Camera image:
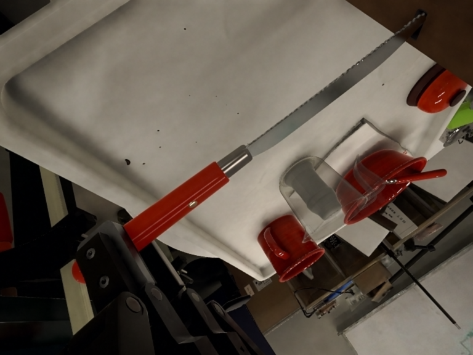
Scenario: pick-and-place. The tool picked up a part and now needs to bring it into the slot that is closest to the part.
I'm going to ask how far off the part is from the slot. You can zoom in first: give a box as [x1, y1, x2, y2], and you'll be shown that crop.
[323, 0, 473, 150]
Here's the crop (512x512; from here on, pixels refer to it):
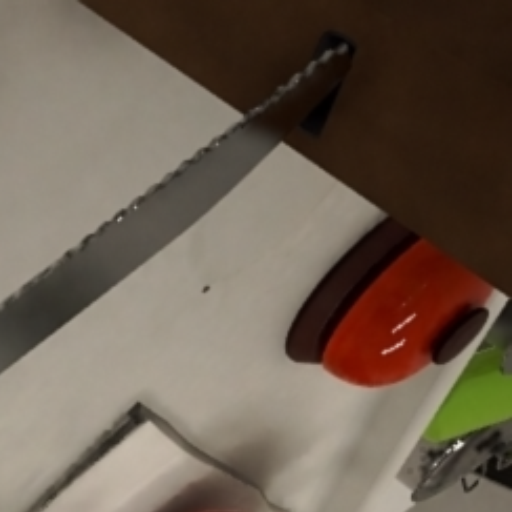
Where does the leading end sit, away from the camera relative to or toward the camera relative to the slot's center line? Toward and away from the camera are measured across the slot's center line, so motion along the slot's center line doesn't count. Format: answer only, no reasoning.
toward
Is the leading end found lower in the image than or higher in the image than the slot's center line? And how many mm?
0.2 mm higher
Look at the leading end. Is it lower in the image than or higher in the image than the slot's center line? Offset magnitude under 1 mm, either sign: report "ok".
ok
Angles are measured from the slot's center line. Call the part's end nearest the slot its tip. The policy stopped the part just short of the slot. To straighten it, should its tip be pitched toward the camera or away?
Its tip should be pitched toward the camera.
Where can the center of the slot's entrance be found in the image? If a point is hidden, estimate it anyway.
[320, 85]
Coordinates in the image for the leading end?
[349, 62]
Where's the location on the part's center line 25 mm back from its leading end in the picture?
[212, 166]
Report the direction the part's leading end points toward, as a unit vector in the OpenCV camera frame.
[0.80, -0.60, 0.00]
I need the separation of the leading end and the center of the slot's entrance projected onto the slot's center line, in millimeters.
4.2
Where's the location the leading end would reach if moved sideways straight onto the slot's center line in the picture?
[298, 102]
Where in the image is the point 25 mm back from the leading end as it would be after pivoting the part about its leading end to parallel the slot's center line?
[205, 170]
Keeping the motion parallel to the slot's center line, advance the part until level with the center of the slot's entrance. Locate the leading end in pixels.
[373, 44]
